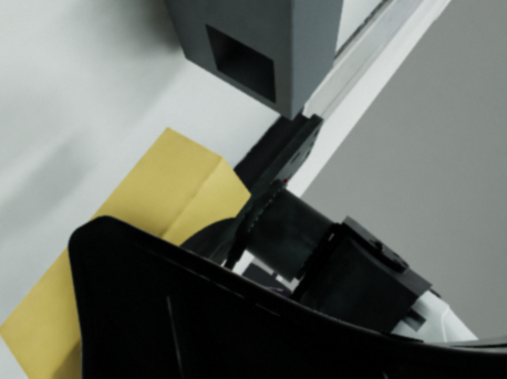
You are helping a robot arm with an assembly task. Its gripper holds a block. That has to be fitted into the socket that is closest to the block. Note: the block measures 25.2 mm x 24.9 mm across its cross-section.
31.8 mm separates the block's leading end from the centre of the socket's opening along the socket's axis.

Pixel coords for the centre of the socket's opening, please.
[242, 65]
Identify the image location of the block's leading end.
[210, 161]
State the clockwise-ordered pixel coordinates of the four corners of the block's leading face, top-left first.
[167, 125], [224, 156], [252, 195], [200, 164]
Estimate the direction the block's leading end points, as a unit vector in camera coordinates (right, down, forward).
[0.60, -0.77, 0.21]
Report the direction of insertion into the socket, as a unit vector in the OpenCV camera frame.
[0.60, -0.77, 0.22]
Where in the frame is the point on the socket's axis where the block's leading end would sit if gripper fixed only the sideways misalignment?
[182, 137]
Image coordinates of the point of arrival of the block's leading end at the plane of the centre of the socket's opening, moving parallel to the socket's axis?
[268, 88]
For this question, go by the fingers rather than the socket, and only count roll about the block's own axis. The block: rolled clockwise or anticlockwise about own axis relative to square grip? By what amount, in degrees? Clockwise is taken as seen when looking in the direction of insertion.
Anticlockwise, 11.8°
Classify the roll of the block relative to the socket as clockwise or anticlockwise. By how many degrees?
Anticlockwise, 16.6°
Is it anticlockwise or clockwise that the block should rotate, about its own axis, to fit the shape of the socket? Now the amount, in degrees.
Clockwise, 16.6°
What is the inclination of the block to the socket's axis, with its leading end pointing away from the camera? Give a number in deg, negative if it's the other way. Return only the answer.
-0.9
